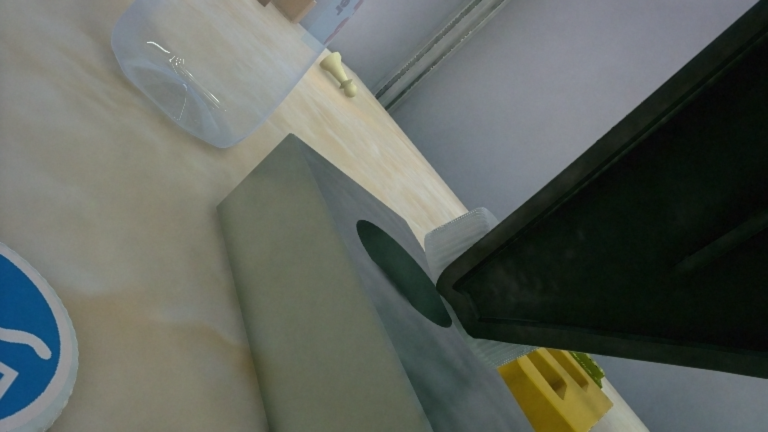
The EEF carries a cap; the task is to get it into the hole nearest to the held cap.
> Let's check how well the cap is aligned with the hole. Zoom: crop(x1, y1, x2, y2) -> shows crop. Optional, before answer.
crop(240, 42, 630, 432)
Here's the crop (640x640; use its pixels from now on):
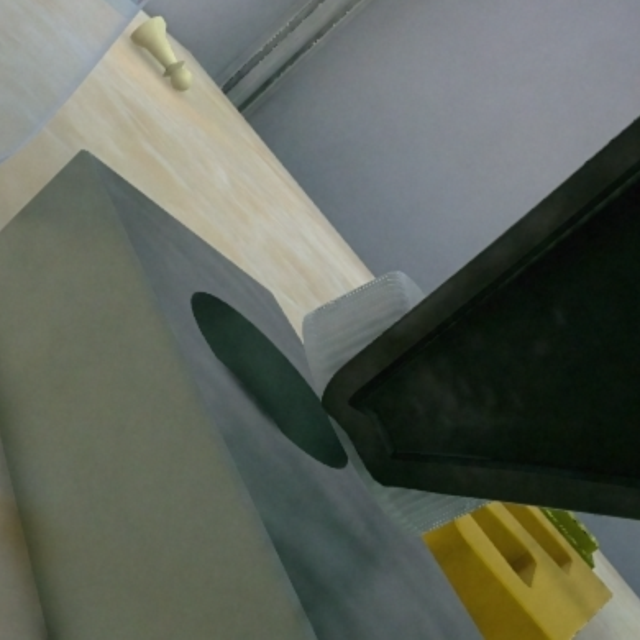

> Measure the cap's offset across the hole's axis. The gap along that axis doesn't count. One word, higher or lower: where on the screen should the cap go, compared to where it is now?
higher

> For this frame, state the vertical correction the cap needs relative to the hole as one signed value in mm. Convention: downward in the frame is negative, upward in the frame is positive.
+12.3 mm

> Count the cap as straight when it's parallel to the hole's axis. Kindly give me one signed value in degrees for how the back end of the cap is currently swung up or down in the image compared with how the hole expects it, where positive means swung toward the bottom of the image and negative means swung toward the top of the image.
+14°

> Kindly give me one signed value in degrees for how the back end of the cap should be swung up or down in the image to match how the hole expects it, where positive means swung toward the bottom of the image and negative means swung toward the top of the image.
-14°

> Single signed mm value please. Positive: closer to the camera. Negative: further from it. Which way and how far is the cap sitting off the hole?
7.8

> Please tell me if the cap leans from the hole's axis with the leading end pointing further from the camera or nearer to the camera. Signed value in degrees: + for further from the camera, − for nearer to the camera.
3

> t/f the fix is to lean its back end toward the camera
false
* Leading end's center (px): [364, 420]
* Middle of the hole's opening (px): [271, 377]
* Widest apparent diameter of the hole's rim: 230 px
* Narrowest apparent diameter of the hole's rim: 55 px
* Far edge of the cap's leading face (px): [382, 400]
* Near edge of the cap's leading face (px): [342, 446]
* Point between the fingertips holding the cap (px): [433, 484]
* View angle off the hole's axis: 76°
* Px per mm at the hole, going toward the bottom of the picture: 7.3
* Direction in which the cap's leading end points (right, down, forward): [-0.84, 0.46, 0.28]
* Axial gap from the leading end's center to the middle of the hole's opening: 7.5 mm
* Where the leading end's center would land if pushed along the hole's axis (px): [320, 458]
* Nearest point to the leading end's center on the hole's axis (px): [311, 341]
